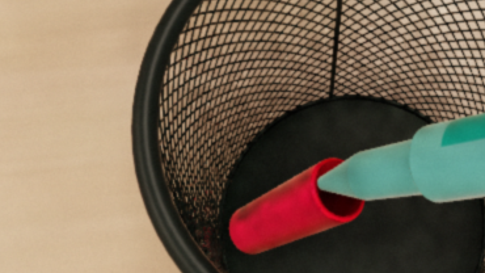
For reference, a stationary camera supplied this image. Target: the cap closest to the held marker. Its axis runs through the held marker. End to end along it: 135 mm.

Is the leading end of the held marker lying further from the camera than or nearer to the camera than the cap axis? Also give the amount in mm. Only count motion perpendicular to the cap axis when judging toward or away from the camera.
Nearer, 7.4 mm
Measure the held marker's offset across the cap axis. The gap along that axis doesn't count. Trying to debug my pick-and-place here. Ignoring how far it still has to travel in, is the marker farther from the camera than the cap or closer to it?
Closer
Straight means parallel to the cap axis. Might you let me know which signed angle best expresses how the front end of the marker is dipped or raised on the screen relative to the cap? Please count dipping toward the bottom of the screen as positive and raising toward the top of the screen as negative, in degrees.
-10°
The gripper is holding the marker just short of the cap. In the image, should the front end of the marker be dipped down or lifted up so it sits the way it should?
down
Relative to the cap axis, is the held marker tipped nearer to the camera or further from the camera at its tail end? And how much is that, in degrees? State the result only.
Further, 2°
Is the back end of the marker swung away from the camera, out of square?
Yes
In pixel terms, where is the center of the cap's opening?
(339,189)
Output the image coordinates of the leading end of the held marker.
(321,183)
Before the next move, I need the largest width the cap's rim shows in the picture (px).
57 px
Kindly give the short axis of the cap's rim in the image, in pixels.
43 px
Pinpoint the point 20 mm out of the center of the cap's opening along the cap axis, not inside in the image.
(391,165)
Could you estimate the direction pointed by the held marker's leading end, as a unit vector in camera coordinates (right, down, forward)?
[-0.71, 0.19, 0.68]
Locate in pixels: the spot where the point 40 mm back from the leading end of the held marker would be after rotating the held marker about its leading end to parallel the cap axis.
(435,128)
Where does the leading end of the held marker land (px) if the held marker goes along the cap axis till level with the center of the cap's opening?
(313,187)
